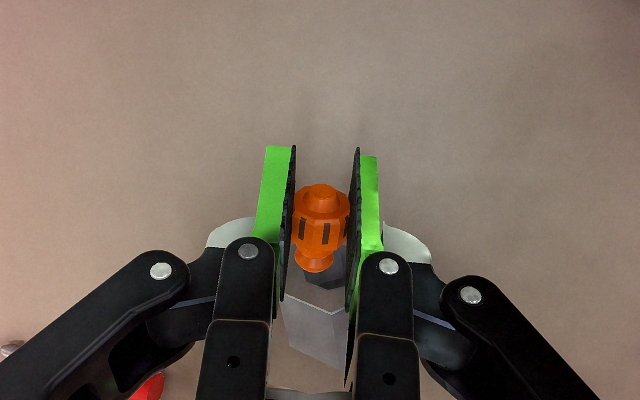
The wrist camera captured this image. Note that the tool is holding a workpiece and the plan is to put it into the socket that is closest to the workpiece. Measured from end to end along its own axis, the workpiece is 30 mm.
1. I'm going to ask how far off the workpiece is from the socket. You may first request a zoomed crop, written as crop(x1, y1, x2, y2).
crop(240, 170, 460, 390)
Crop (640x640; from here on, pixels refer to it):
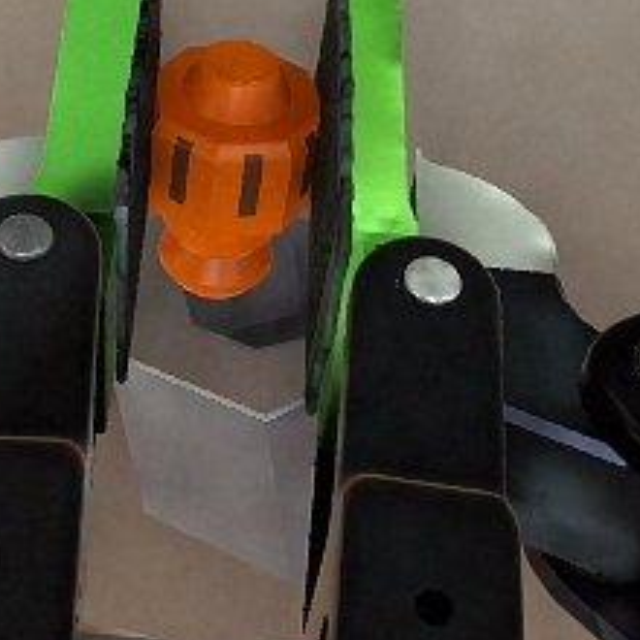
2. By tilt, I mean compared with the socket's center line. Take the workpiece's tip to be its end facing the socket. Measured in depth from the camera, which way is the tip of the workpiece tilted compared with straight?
Away from the camera
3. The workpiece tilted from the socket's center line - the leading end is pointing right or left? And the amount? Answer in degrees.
left, 12.5 degrees
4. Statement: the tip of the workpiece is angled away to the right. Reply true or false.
false
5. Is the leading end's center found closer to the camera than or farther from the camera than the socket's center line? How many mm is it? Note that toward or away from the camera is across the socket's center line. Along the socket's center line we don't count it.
closer, 7.5 mm
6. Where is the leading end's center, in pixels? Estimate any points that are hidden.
(213, 269)
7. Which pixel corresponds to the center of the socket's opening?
(273, 278)
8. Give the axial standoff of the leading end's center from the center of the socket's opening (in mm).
9.7 mm
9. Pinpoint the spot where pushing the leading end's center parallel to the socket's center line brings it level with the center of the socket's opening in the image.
(223, 329)
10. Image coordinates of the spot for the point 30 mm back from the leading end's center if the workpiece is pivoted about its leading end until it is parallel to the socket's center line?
(177, 58)
